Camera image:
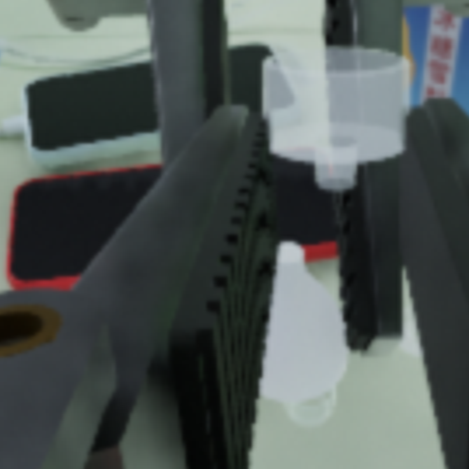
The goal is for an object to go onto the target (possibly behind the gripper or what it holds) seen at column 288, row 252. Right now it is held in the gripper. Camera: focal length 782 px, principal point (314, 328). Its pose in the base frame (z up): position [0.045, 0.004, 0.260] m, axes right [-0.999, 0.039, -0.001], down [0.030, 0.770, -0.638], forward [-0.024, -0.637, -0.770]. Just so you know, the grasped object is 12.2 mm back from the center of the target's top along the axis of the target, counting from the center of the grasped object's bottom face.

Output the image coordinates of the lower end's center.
(335, 184)
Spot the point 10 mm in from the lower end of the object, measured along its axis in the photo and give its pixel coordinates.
(336, 112)
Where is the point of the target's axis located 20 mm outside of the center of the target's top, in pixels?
(284, 144)
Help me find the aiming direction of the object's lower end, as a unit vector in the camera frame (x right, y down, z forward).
[0.00, 0.87, 0.49]
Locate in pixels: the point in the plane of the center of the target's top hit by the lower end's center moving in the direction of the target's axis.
(334, 246)
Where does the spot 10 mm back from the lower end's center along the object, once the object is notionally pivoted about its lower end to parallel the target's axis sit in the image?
(337, 124)
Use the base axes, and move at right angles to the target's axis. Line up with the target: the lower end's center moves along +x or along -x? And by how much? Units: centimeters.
0.70 cm +x
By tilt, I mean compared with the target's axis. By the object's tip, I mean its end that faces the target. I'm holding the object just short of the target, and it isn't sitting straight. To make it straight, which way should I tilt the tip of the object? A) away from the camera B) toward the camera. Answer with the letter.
A
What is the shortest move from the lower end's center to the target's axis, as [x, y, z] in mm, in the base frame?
[7.0, 1.1, 0.0]
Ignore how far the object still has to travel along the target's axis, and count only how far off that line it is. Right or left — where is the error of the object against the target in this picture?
Right
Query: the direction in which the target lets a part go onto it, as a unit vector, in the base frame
[0.00, 0.00, -1.00]
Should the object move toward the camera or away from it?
toward
